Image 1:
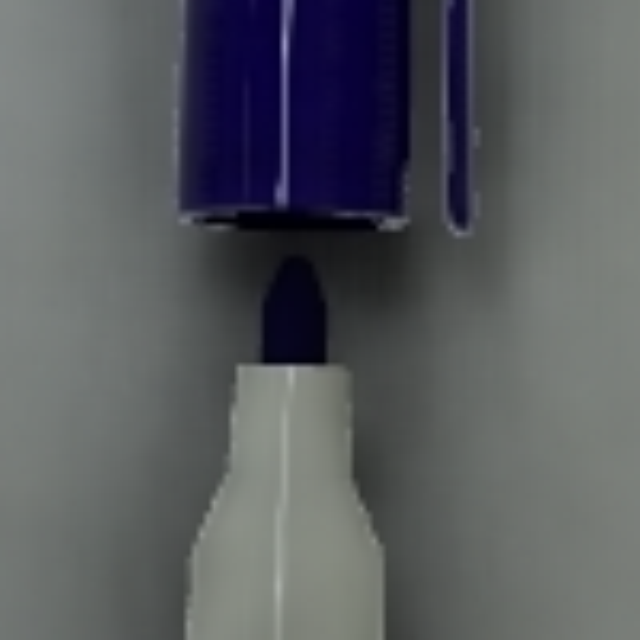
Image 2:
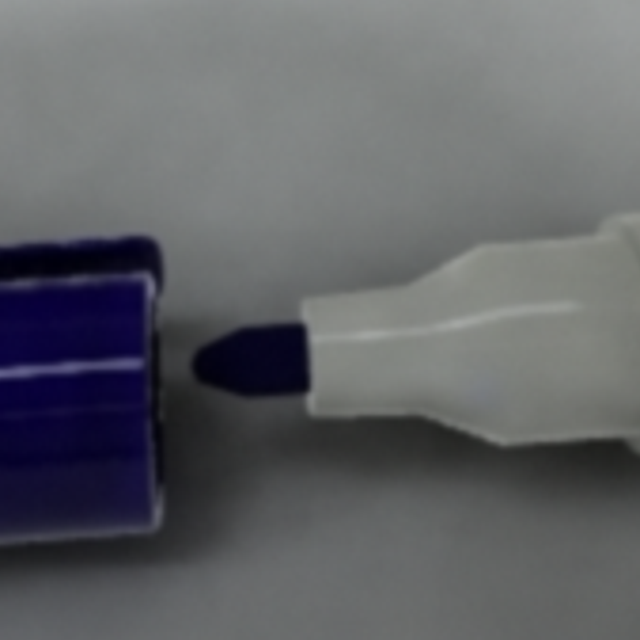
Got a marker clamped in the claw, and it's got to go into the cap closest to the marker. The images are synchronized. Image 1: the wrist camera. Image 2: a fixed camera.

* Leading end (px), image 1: (296, 253)
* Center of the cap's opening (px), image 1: (290, 221)
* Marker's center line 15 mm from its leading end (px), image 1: (289, 482)
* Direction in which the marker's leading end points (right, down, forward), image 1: [0.04, -0.99, 0.12]
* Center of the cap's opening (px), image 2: (155, 397)
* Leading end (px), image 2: (190, 366)
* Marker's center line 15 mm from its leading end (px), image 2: (422, 348)
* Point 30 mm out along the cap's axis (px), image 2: (608, 364)
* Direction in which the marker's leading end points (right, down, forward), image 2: [-1.00, 0.05, -0.08]
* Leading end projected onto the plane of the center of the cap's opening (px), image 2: (153, 369)
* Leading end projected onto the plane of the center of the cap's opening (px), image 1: (297, 218)
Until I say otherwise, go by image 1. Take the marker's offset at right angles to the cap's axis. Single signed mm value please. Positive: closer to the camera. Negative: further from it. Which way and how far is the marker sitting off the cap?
2.2
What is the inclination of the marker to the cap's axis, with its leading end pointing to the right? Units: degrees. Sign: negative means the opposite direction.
0
